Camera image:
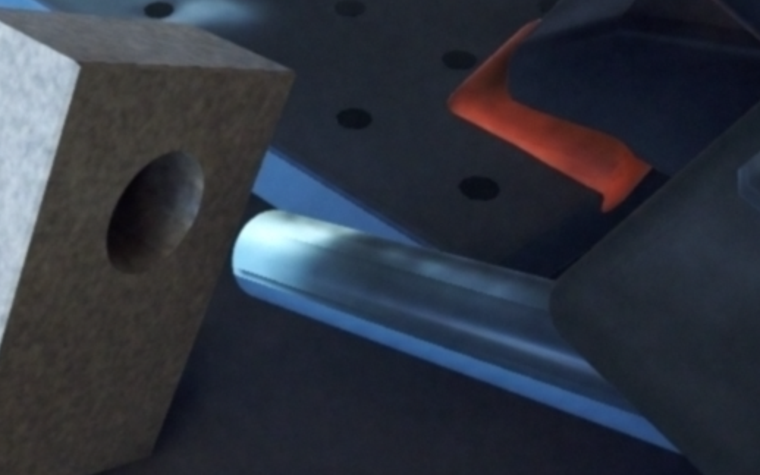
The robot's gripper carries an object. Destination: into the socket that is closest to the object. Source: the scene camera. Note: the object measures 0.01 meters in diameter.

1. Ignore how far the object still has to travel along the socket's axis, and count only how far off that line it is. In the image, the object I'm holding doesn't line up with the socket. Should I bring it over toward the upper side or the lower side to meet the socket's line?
lower
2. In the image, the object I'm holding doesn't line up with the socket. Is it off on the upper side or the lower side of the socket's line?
upper
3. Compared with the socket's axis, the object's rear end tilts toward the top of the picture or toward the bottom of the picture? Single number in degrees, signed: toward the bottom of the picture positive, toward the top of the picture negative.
-9
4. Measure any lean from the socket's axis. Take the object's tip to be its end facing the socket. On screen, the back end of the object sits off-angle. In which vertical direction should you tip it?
Down
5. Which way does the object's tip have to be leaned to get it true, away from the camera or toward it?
Toward
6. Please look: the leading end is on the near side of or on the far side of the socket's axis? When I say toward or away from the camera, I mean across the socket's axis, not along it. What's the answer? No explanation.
Far side
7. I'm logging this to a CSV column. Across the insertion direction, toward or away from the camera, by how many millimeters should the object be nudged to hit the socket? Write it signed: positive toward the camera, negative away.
5
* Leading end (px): (265, 253)
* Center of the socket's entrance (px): (156, 214)
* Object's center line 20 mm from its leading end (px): (401, 295)
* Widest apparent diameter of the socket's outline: 137 px
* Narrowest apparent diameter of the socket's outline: 76 px
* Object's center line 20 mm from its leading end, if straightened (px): (417, 342)
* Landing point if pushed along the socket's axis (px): (188, 207)
